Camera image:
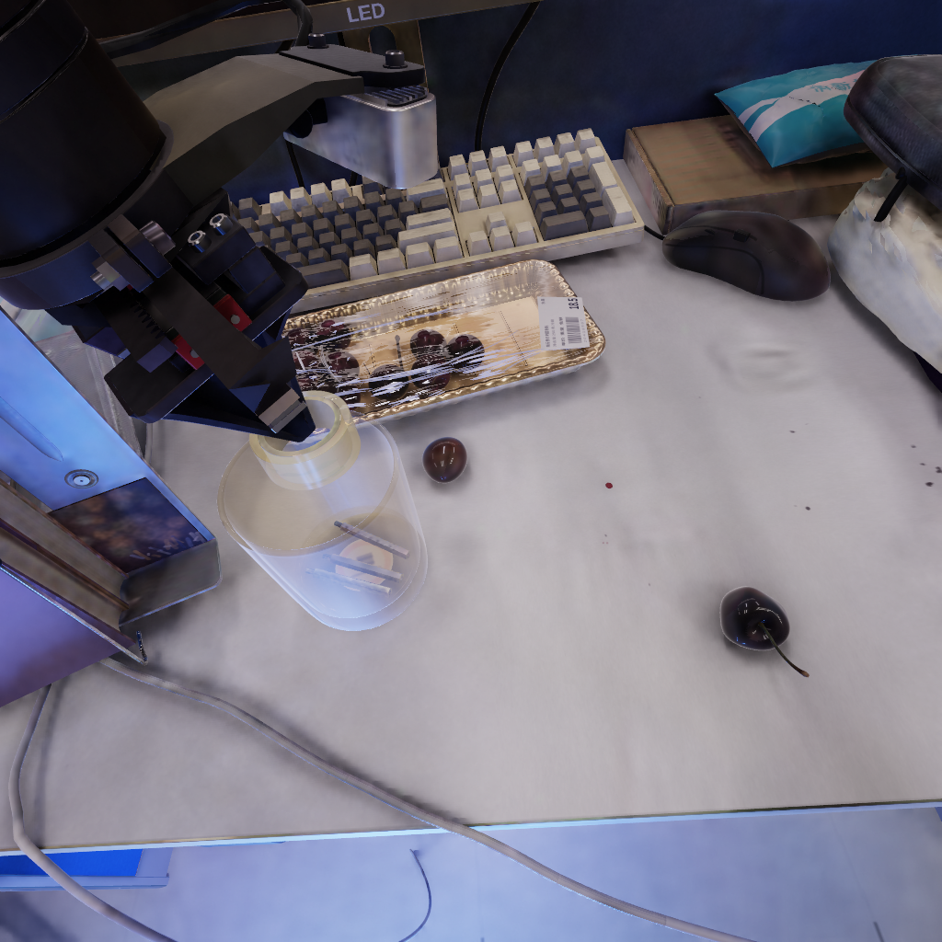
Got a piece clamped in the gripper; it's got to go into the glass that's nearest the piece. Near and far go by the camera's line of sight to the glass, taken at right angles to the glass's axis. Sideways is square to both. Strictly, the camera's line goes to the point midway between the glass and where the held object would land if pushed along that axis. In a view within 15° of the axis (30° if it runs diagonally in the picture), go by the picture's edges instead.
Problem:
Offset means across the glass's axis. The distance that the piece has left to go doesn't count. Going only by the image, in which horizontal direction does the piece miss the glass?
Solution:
Rightward

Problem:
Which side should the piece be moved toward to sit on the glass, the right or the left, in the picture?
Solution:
left

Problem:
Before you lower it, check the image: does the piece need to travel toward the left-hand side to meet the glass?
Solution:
Yes

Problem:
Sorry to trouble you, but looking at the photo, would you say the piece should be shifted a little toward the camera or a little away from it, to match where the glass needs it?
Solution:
toward
